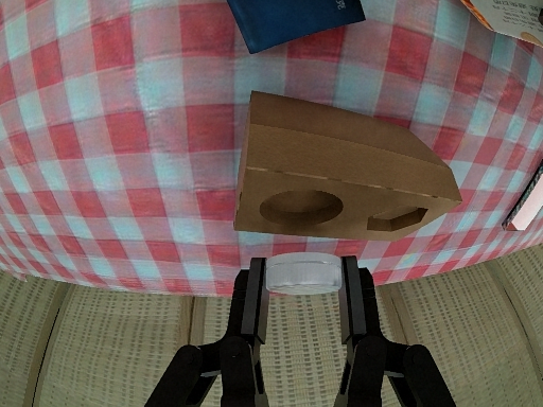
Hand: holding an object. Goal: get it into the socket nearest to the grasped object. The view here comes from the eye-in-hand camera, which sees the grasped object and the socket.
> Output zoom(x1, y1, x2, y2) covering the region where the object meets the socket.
zoom(220, 160, 390, 330)
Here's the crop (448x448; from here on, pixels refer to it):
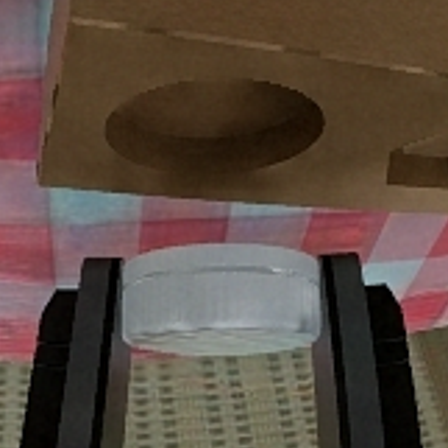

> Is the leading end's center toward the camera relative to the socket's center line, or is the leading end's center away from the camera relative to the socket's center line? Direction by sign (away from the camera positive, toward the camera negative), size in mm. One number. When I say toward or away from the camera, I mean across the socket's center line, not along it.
14.0

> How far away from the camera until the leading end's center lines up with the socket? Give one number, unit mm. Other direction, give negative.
-14.0

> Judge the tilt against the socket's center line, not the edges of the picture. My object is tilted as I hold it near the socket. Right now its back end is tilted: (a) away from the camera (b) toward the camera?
b

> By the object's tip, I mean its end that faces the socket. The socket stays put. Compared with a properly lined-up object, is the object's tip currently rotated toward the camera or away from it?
The tip is rotated 2° away from the camera.
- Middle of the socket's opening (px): (214, 133)
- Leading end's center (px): (221, 271)
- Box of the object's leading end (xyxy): [123, 242, 318, 292]
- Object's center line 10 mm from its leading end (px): (221, 325)
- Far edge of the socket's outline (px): (216, 174)
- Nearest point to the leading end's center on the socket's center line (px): (218, 251)
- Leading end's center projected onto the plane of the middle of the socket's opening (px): (217, 164)
